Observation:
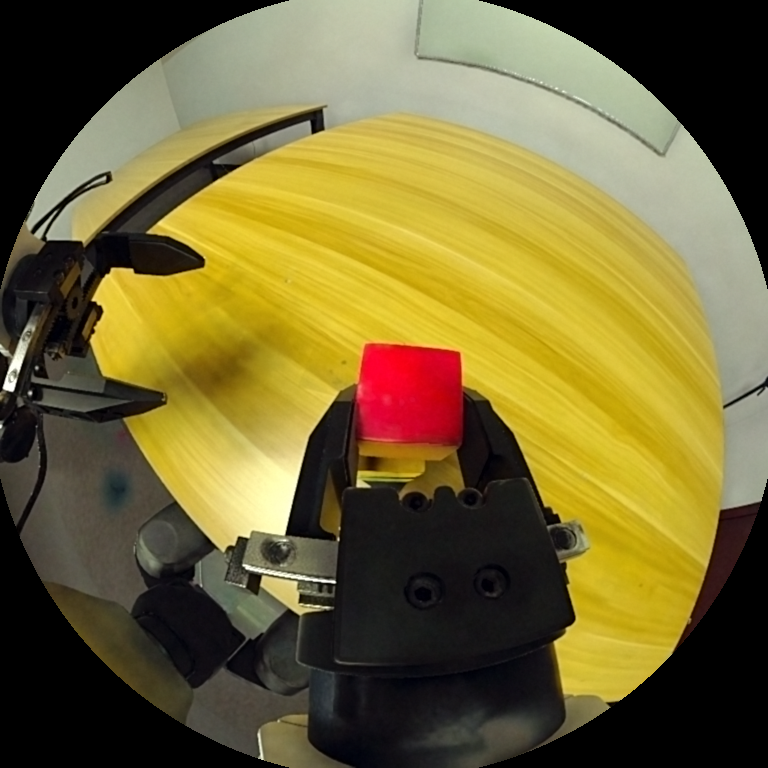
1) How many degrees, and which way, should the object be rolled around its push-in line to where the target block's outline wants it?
4° counterclockwise.

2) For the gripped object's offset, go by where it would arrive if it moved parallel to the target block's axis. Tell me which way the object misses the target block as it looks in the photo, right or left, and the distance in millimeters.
Right, 7.7 millimeters

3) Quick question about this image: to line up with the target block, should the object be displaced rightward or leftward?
It should be displaced leftward.

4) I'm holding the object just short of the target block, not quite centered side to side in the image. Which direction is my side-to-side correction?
Leftward.

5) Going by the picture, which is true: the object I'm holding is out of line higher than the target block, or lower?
higher

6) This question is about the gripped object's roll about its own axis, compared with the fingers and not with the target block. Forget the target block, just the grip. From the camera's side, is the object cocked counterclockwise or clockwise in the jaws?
clockwise
